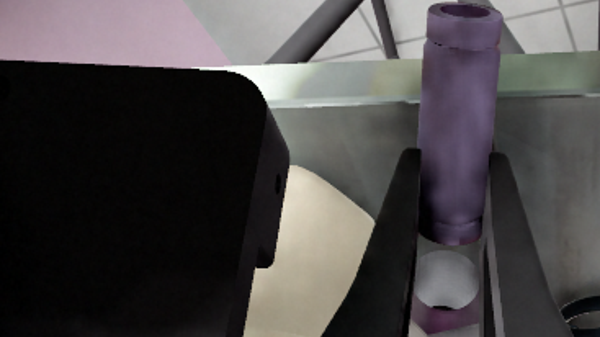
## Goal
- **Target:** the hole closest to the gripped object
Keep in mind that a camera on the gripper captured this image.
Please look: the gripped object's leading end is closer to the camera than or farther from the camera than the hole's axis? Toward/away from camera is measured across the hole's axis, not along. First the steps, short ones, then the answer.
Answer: Leading end at (449, 228), hole at (445, 278)
Gap along the axis ≈ 17.4 mm
Pushed straight in, it lands at (446, 272)
Its miss has a component of 6.3 px farther from the camera
Scale that way ≈ 4.13 px/mm
Offset = 6.3 / 4.13 = 1.5 mm
So: farther
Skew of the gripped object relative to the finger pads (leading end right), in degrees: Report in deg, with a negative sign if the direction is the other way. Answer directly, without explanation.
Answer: 0
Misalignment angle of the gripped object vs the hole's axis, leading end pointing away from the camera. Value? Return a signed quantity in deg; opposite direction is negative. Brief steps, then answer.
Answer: If it were straight, the gripped object would be seen about 33° from end-on
It's seen about 58° from end-on
Its rear end leans 58 - 33 = 25° farther from the camera, so its leading end points closer to the camera
So: -25
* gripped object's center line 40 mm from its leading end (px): (463, 33)
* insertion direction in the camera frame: [-0.07, 0.63, 0.77]
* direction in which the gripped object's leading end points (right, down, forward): [-0.07, 0.90, 0.43]
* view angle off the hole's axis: 29 deg
